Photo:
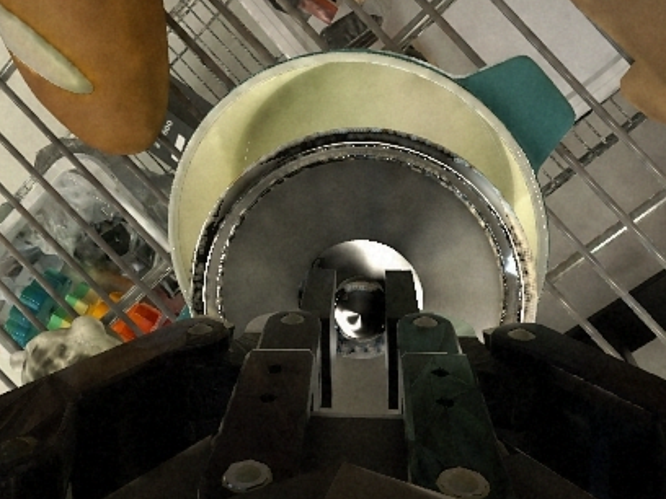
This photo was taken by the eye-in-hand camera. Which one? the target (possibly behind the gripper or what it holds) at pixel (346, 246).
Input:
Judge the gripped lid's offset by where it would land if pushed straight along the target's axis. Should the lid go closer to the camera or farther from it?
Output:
Closer
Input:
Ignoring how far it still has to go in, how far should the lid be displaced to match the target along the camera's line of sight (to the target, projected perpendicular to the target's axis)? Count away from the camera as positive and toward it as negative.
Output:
-3.3 mm
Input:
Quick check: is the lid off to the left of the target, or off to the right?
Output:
It's off to the right.
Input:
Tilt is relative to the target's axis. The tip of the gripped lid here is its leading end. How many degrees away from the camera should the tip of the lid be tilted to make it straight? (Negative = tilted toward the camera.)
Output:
-6°
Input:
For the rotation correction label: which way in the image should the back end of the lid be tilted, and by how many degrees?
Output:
Left, 7°
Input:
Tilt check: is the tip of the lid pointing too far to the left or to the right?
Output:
left
